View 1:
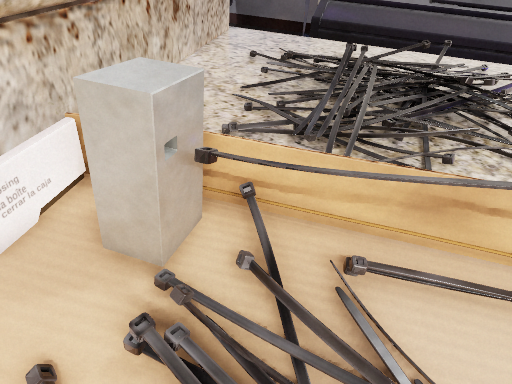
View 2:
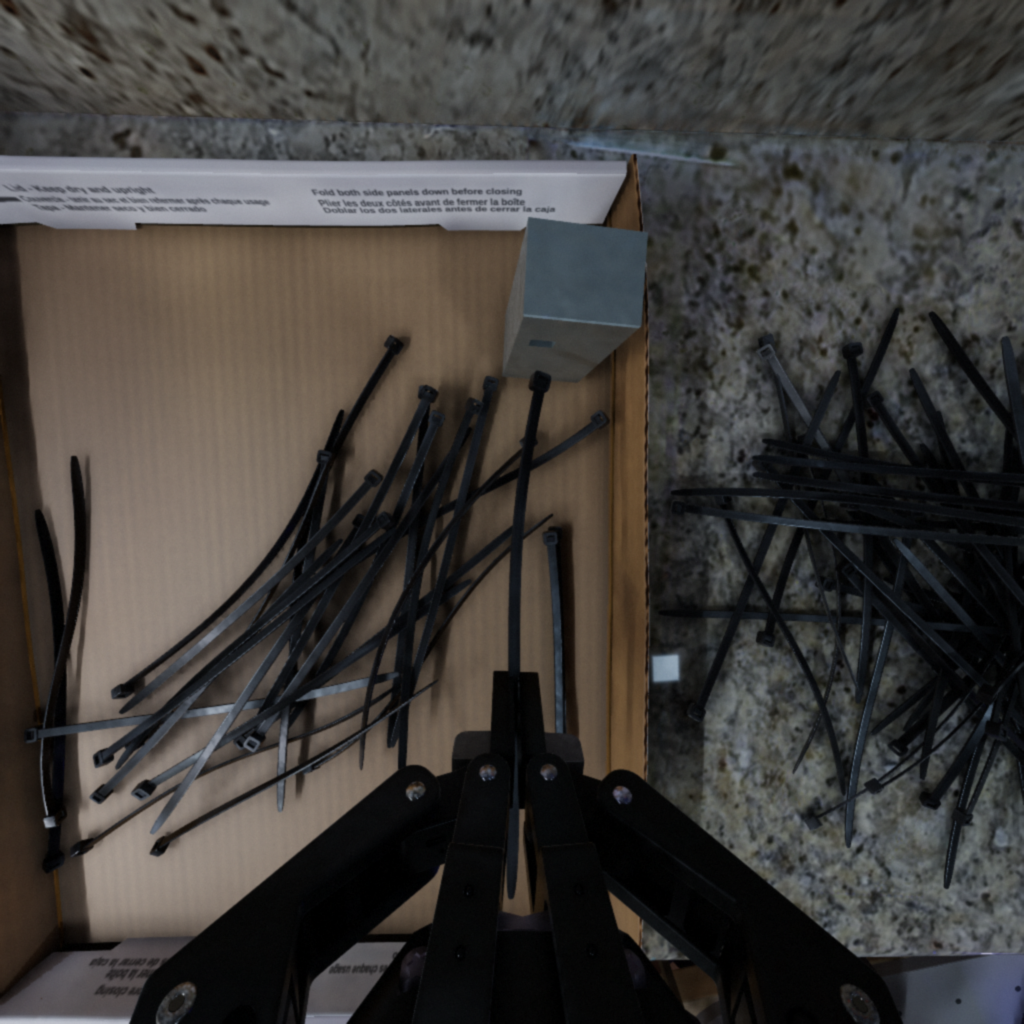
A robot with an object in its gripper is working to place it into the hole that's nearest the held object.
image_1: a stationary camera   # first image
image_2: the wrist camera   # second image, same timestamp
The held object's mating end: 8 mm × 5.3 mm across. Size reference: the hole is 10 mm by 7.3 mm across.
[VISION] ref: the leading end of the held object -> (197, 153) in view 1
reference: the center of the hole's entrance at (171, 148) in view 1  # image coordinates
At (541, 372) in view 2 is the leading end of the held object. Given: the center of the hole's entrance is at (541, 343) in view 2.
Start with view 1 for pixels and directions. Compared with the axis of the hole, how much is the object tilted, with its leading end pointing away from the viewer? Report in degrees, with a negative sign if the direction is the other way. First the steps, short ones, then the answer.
If it were straight, the object would be seen about 67° from end-on
It's seen about 63° from end-on
Its rear end leans 67 - 63 = 4° toward the viewer, so its leading end points away from the viewer
Answer: 4
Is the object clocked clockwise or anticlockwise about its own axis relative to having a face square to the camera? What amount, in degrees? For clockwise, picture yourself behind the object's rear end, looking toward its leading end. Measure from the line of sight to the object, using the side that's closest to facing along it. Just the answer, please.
anticlockwise, 13°
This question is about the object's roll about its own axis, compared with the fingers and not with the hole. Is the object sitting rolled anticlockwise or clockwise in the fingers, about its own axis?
clockwise
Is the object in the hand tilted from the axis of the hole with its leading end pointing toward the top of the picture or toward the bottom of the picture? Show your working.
Leading end at (197, 153)
50 mm back along its center line: (326, 170)
If it were straight, that would be at (324, 183)
The difference has a component of 13.4 px toward the top of the picture
At about 2.84 px/mm, that's 13.4 / 2.84 = 4.7 mm
Its rear end leans asin(4.7 / 50) = 5° that way, so its leading end points toward the bottom of the picture
Answer: down
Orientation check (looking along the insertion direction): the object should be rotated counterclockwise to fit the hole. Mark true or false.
True
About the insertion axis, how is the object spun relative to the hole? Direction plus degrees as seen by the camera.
CW 14°
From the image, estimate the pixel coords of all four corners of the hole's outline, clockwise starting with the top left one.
(164, 144), (177, 135), (177, 151), (164, 161)
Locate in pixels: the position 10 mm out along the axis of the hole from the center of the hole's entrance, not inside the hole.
(194, 153)
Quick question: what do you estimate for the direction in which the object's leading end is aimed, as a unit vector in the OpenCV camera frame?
[-0.94, -0.15, 0.29]
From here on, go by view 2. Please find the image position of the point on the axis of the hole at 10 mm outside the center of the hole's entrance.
(540, 369)
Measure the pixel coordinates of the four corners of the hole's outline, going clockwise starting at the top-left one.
(530, 339), (556, 341), (552, 347), (528, 345)
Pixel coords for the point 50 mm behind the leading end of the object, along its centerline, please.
(534, 497)
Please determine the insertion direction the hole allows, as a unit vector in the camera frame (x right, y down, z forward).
[0.05, -1.00, -0.07]
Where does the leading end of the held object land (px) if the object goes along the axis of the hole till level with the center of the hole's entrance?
(542, 343)
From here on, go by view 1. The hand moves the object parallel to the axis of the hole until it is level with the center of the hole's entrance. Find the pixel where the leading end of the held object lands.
(171, 147)
